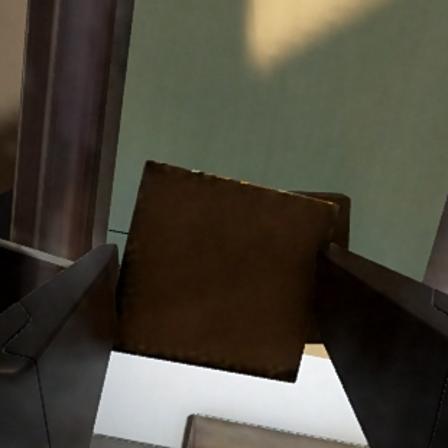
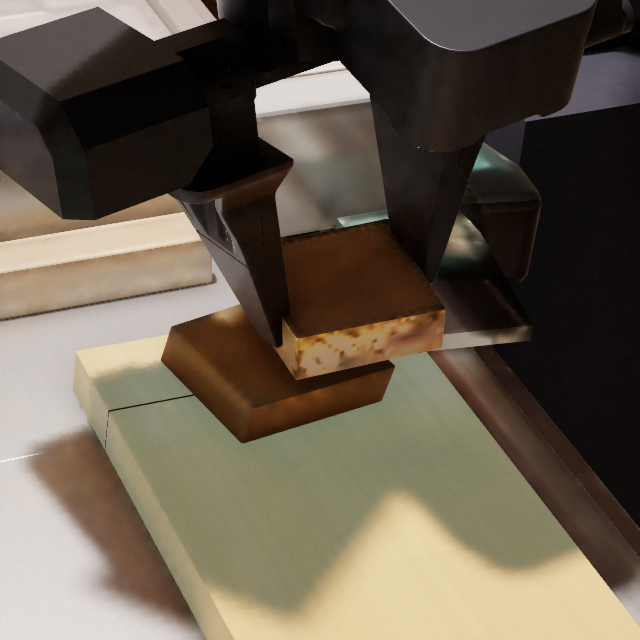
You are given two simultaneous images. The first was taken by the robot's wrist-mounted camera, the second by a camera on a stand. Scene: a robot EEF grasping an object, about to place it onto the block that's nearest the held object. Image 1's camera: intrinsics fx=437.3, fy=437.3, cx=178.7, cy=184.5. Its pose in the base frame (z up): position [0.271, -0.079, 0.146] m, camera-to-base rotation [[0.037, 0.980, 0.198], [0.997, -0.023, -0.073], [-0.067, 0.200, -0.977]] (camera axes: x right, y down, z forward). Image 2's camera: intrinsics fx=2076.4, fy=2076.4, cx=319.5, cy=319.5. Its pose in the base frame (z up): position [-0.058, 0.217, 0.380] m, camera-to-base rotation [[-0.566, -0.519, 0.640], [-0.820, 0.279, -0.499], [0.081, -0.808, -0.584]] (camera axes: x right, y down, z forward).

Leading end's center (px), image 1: (210, 260)
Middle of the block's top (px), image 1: (264, 270)
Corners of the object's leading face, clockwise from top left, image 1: (144, 157), (324, 199), (273, 357), (107, 321)
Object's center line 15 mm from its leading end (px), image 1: (215, 285)
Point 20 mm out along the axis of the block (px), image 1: (274, 303)
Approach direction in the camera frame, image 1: [0.07, -0.20, 0.98]
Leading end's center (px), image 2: (339, 320)
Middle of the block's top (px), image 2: (282, 344)
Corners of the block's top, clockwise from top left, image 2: (168, 324), (303, 280), (397, 364), (258, 414)
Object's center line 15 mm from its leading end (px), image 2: (340, 276)
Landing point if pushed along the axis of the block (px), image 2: (337, 341)
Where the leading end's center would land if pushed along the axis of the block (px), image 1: (210, 250)

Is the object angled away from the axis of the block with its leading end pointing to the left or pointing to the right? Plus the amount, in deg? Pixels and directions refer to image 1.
Left, 4°

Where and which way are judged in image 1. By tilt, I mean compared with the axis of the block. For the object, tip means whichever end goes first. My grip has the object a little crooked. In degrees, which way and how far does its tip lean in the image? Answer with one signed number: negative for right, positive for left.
4°

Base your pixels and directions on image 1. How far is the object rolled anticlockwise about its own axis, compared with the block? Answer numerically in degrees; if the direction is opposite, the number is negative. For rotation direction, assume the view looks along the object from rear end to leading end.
-15

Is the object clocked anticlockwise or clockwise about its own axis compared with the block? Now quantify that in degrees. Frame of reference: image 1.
Clockwise, 15°

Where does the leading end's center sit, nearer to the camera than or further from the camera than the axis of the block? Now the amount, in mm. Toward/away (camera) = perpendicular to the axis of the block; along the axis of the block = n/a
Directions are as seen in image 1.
Nearer, 8.2 mm

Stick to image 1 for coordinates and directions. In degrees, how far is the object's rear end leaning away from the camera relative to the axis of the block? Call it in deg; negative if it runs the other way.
2

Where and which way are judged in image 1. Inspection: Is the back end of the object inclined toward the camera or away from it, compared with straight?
The back end is inclined 2° away from the camera.

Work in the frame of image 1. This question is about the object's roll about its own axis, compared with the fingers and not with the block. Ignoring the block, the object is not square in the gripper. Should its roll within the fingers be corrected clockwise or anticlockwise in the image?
Anticlockwise

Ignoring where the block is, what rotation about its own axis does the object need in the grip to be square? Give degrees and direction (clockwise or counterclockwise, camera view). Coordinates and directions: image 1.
15° counterclockwise
